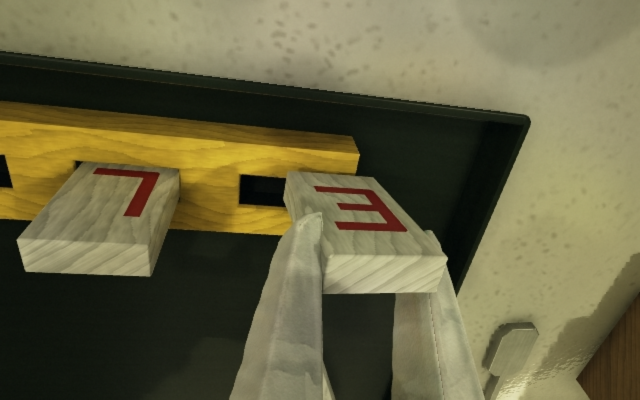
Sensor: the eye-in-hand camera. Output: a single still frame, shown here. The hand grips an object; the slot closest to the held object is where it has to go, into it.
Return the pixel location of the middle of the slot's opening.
(285, 194)
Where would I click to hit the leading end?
(329, 188)
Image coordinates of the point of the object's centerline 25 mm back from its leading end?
(349, 219)
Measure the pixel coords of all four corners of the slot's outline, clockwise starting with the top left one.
(239, 174), (334, 182), (328, 212), (237, 206)
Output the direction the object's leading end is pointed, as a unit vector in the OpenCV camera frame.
[-0.25, -0.43, 0.87]
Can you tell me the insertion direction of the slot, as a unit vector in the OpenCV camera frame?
[-0.10, -0.52, 0.85]
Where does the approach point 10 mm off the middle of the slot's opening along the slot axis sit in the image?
(286, 208)
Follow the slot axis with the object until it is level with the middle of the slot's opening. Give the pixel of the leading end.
(327, 180)
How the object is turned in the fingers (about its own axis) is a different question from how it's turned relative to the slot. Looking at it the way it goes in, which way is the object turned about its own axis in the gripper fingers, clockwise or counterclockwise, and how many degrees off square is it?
12° counterclockwise
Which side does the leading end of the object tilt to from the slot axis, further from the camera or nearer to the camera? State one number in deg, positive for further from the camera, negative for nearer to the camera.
4
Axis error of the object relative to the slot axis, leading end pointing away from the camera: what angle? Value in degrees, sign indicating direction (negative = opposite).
4
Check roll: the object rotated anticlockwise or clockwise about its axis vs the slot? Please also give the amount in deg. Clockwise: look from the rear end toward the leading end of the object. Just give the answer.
3° clockwise
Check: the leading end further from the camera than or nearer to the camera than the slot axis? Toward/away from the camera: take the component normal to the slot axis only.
nearer
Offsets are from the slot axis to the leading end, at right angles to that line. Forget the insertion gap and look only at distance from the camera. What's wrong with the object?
Too close to the camera.
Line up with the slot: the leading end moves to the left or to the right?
left
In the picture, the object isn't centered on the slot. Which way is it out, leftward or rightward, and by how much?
Rightward, 17 mm
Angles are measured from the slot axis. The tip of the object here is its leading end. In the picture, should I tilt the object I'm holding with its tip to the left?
No
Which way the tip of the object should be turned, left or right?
It should be turned to the right.
